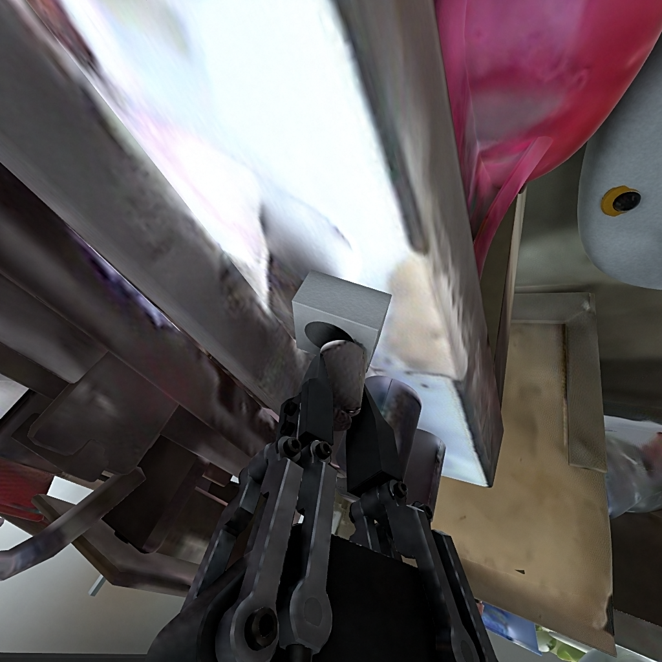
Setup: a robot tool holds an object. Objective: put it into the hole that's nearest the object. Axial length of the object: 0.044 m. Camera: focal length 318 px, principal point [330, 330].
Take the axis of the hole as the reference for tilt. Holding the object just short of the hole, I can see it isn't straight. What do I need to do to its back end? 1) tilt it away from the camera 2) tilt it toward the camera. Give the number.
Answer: 1
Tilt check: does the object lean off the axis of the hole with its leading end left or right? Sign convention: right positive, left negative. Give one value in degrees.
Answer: -9
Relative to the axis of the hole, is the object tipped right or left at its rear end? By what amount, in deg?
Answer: right, 9°
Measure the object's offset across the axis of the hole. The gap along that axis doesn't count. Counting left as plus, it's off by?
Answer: -10.9 mm
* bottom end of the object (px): [344, 352]
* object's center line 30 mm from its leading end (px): [334, 399]
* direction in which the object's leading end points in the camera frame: [0.19, -0.72, 0.66]
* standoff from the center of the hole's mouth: 4.7 mm
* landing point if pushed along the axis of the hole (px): [347, 346]
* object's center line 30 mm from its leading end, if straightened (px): [324, 399]
